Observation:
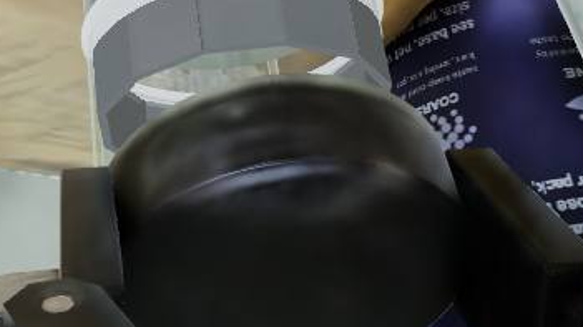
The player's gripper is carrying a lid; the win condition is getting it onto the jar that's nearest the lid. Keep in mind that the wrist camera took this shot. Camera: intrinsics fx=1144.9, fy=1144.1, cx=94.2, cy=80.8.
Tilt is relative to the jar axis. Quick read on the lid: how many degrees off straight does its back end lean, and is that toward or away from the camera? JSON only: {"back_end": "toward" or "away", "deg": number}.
{"back_end": "toward", "deg": 18}
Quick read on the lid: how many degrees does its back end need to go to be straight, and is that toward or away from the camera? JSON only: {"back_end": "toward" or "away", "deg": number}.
{"back_end": "away", "deg": 18}
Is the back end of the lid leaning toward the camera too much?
Yes
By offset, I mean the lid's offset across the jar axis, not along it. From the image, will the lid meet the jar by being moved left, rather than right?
Yes
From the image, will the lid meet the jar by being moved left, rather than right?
Yes
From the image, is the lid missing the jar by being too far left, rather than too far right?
No
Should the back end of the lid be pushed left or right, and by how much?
Left, 3°
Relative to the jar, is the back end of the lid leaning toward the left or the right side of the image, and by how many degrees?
Toward the right side, 3 degrees
